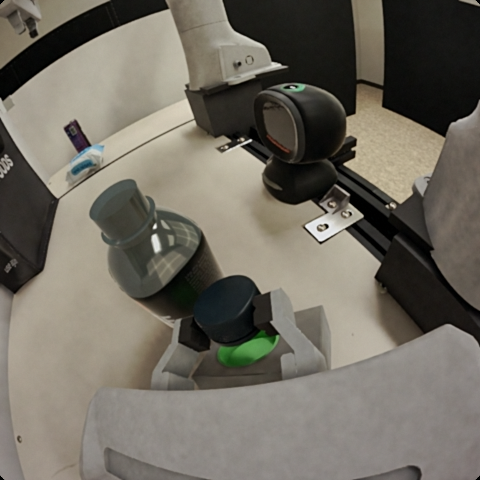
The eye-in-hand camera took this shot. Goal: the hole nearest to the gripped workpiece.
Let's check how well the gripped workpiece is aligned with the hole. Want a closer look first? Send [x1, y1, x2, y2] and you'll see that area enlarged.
[160, 250, 330, 420]
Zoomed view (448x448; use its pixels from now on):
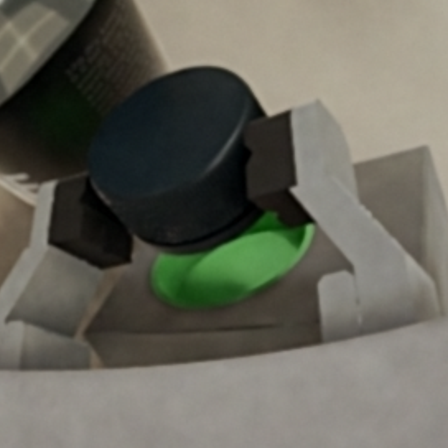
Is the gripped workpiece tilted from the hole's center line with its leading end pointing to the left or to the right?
Right
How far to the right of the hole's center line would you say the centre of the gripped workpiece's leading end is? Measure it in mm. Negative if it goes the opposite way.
+1.7
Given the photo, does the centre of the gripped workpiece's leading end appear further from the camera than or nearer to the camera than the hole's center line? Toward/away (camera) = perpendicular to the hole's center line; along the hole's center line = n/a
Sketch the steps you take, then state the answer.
Leading end at (204, 182), hole at (230, 248)
Gap along the axis ≈ 30.0 mm
Pushed straight in, it lands at (254, 280)
Its miss has a component of 39.6 px nearer to the camera
Scale that way ≈ 2.13 px/mm
Offset = 39.6 / 2.13 = 18.6 mm
=> Nearer
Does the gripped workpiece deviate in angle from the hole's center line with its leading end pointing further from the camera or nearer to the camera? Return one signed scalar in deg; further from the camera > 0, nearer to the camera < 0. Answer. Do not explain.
+16
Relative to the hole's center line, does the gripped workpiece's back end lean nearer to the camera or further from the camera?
Nearer
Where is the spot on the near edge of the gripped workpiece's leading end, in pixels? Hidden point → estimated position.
(237, 238)
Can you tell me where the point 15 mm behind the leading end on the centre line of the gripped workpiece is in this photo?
(173, 138)
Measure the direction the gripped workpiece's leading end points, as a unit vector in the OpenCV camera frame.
[0.43, 0.80, 0.41]
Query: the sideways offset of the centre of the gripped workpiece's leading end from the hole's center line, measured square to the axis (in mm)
18.7 mm
